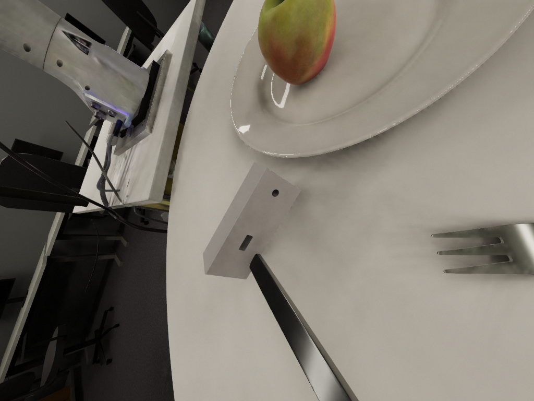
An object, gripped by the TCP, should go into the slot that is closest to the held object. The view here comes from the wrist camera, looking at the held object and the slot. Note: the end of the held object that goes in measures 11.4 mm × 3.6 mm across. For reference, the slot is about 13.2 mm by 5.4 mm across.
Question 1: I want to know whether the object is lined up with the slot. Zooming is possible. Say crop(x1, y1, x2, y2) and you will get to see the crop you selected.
crop(190, 200, 290, 300)
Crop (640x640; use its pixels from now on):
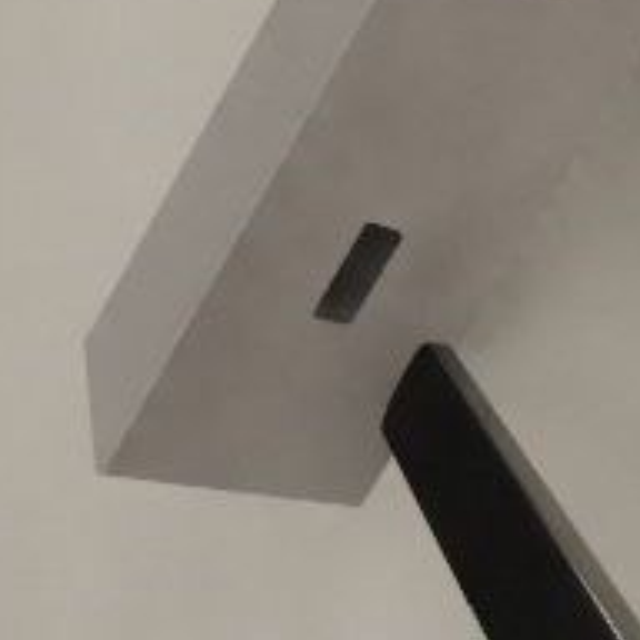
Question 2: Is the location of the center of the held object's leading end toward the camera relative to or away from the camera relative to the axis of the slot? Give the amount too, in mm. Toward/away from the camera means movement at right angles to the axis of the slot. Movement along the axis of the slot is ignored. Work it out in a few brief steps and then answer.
Leading end at [412, 382], slot at [358, 274]
Gap along the axis ≈ 15.8 mm
Pushed straight in, it lands at [365, 289]
Its miss has a component of 17.1 px away from the camera
Scale that way ≈ 6.66 px/mm
Offset = 17.1 / 6.66 = 2.6 mm
=> Away, 2.6 mm
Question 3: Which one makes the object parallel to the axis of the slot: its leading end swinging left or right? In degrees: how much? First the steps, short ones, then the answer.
Leading end at [412, 382]
20 mm back along its center line: [504, 533]
If it were straight, that would be at [491, 541]
The difference has a component of 15.4 px right
At about 12.03 px/mm, that's 15.4 / 12.03 = 1.3 mm
Its tail end leans asin(1.3 / 20) = 4° that way, so its leading end points left
=> Right, 4 degrees
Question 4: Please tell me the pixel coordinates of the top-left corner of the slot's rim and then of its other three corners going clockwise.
[367, 220], [405, 232], [349, 326], [310, 316]
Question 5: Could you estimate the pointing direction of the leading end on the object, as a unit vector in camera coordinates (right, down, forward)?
[-0.47, -0.34, 0.82]
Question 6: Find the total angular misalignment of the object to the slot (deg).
4 degrees
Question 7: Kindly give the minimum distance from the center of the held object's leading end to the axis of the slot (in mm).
2.6 mm
